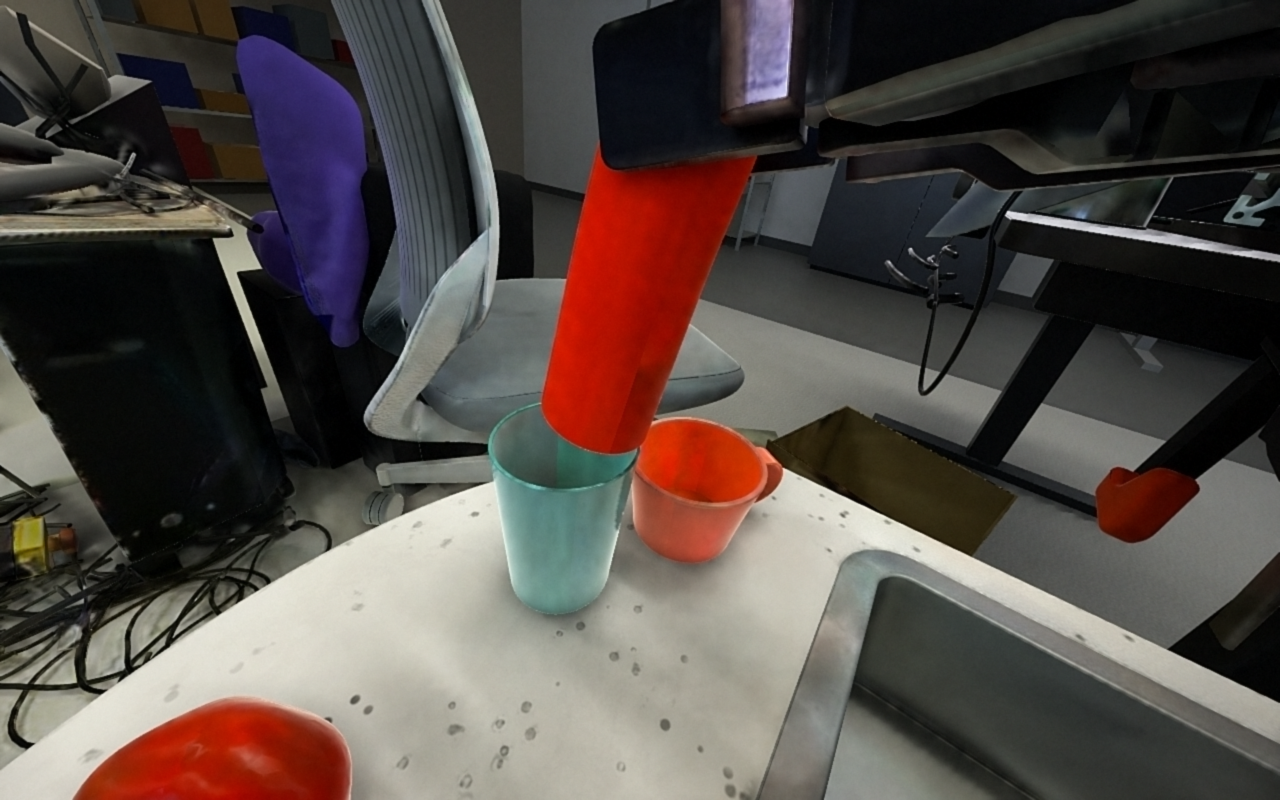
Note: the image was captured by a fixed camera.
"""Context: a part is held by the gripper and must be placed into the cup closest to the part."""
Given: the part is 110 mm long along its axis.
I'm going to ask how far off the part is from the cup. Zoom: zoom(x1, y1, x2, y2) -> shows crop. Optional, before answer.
zoom(250, 50, 900, 700)
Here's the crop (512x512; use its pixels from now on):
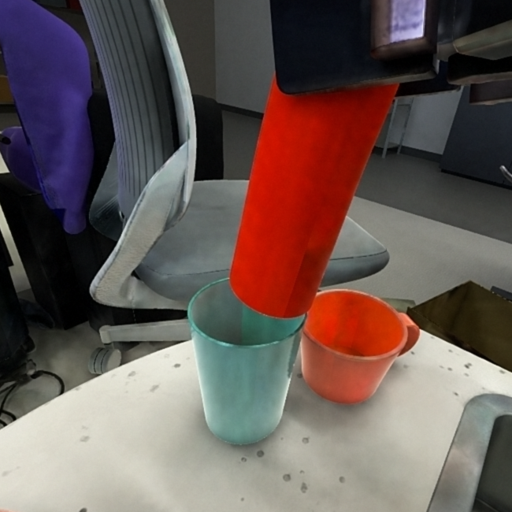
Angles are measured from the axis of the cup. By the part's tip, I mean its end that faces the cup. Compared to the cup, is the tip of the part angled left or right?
Left.
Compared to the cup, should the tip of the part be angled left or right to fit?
Right.
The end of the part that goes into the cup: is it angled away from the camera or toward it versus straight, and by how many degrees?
Away from the camera, 2°
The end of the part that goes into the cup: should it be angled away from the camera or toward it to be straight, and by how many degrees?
Toward the camera, 2°
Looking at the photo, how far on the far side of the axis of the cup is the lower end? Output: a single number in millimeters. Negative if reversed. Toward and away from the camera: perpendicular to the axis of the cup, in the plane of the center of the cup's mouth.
-1.7
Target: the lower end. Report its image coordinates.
[271, 289]
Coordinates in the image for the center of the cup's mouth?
[249, 306]
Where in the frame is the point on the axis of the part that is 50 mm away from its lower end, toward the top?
[320, 169]
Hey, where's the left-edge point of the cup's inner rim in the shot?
[191, 303]
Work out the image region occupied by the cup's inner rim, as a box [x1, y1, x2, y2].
[190, 276, 304, 345]
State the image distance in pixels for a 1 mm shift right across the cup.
2.5
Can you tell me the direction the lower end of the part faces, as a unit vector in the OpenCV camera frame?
[-0.37, 0.79, 0.50]
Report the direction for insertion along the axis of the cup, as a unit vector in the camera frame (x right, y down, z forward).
[-0.12, 0.85, 0.52]
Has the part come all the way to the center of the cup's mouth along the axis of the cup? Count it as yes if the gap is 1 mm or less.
No
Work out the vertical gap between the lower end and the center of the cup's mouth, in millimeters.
9.9 mm
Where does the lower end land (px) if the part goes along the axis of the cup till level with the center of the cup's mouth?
[269, 309]
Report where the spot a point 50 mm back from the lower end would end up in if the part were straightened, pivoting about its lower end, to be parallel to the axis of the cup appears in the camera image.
[281, 158]
